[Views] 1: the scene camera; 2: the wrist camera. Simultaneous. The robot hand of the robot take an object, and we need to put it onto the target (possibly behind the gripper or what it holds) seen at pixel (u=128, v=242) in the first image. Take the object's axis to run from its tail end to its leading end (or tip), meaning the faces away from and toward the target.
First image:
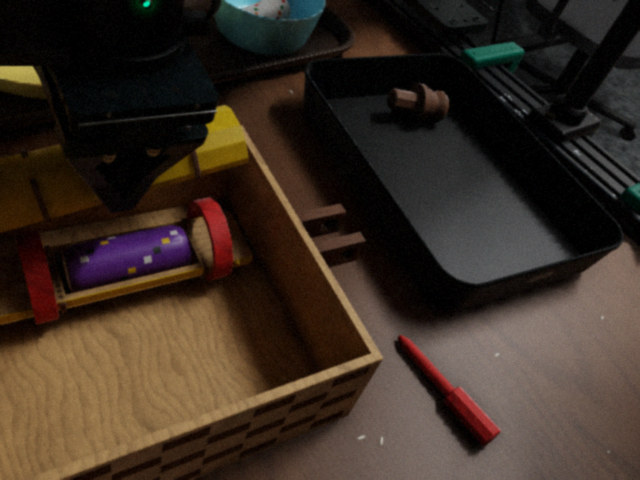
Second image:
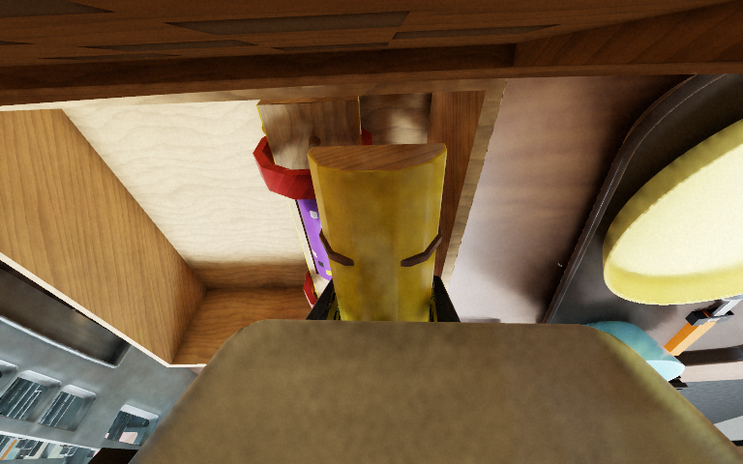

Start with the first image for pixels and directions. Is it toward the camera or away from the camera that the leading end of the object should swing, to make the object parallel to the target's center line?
toward
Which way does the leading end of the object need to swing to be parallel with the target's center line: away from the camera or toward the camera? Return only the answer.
toward
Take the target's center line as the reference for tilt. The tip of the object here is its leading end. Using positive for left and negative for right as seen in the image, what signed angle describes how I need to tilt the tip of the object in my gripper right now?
6°
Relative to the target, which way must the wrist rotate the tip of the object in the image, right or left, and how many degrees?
Left, 6 degrees
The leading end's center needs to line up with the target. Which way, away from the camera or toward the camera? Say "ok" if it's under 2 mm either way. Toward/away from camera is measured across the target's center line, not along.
toward
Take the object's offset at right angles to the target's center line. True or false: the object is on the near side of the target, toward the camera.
False
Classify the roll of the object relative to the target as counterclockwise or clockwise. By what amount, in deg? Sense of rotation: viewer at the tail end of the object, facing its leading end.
1 degree counterclockwise
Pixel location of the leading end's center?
(115,170)
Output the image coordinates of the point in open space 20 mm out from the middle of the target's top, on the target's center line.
(127,220)
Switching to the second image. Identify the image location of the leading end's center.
(383,299)
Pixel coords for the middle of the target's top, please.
(330,250)
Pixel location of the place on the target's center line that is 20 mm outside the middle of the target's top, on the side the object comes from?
(326,279)
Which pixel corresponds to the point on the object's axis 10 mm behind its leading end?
(382,317)
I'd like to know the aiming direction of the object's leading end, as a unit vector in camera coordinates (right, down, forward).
[0.08, -0.60, 0.80]
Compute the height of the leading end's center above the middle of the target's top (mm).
32.3
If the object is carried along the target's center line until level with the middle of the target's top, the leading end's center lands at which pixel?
(381,249)
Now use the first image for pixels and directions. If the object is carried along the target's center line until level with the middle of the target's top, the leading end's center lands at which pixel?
(116,208)
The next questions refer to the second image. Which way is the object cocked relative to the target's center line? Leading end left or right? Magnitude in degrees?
6 degrees right
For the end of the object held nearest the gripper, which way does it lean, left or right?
left
